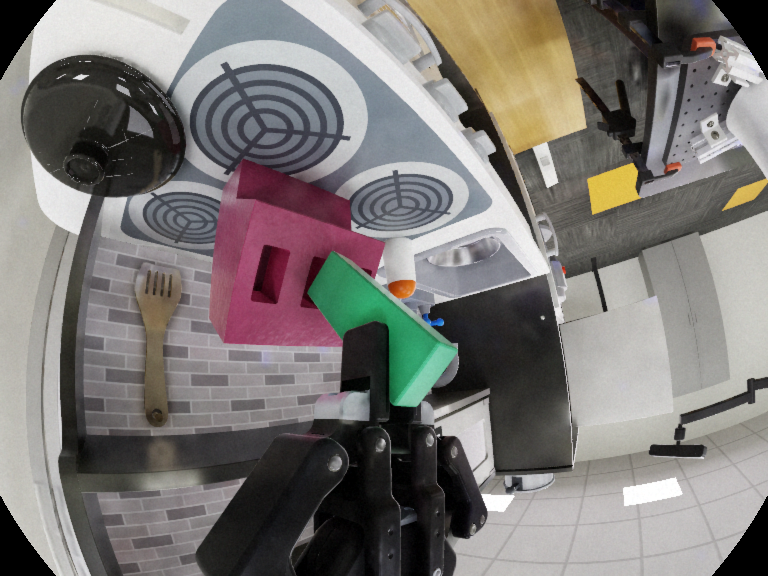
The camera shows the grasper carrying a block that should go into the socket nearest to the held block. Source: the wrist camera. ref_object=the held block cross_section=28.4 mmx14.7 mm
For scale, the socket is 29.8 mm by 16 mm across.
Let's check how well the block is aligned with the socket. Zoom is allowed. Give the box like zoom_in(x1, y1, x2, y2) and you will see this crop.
zoom_in(240, 160, 530, 450)
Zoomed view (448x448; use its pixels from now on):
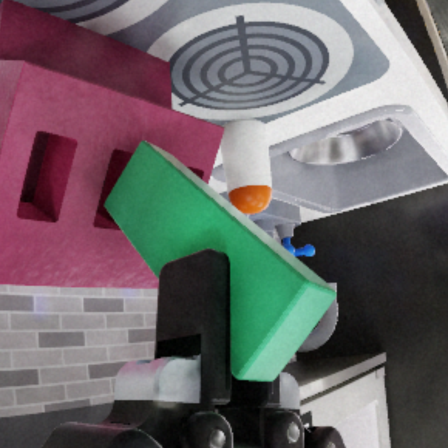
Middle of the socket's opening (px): [120, 191]
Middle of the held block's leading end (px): [136, 179]
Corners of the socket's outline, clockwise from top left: [113, 148], [148, 156], [127, 231], [92, 227]
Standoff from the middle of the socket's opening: 3.7 mm
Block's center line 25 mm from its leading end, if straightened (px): [178, 197]
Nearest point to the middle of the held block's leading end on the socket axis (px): [125, 193]
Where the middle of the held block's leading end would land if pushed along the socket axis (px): [131, 176]
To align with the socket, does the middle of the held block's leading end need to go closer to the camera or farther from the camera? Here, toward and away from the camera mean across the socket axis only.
Closer
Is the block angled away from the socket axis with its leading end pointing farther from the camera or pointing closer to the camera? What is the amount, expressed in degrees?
5° farther
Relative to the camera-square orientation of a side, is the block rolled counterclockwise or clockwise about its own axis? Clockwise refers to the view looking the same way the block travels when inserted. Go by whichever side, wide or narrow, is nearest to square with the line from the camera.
Counterclockwise
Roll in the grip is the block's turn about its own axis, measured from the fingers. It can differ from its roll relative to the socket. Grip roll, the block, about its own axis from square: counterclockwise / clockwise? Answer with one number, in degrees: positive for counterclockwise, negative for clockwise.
-1
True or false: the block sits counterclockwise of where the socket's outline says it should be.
False.
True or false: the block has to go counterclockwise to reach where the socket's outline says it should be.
True.
